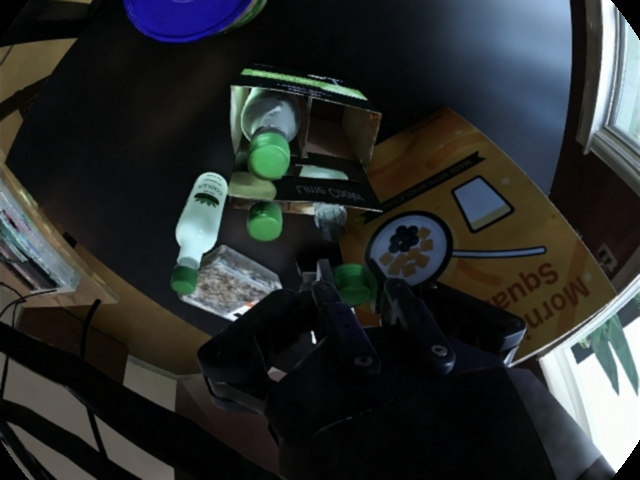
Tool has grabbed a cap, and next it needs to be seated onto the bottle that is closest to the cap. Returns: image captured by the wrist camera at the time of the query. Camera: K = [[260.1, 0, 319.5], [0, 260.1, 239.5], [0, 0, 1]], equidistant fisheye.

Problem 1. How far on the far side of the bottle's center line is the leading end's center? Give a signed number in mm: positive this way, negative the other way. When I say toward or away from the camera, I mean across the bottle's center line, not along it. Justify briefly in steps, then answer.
Leading end at (347, 275), bottle at (333, 232)
Gap along the axis ≈ 37.9 mm
Pushed straight on, it lands at (338, 234)
Its miss has a component of 3.0 px further from the camera
Scale that way ≈ 0.93 px/mm
Offset = 3.0 / 0.93 = 3.2 mm
=> 3.2

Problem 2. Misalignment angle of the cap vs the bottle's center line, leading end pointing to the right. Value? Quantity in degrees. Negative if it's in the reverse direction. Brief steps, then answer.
Leading end at (347, 275)
10 mm back along its center line: (349, 288)
If it were straight, that would be at (350, 288)
The difference has a component of 0.3 px to the left
At about 1.59 px/mm, that's 0.3 / 1.59 = 0.2 mm
Its back end leans asin(0.2 / 10) = 1° that way, so its leading end points to the right
=> 1

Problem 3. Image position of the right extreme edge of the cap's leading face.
(366, 271)

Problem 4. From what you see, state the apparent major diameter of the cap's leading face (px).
39 px

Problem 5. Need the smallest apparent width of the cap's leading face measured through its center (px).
25 px

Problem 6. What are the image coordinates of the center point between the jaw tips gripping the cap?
(345, 272)

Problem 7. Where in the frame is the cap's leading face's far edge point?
(349, 287)

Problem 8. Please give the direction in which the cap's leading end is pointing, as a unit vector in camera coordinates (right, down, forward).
[-0.08, -0.67, 0.74]

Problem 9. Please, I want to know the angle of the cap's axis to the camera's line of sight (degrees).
51 deg
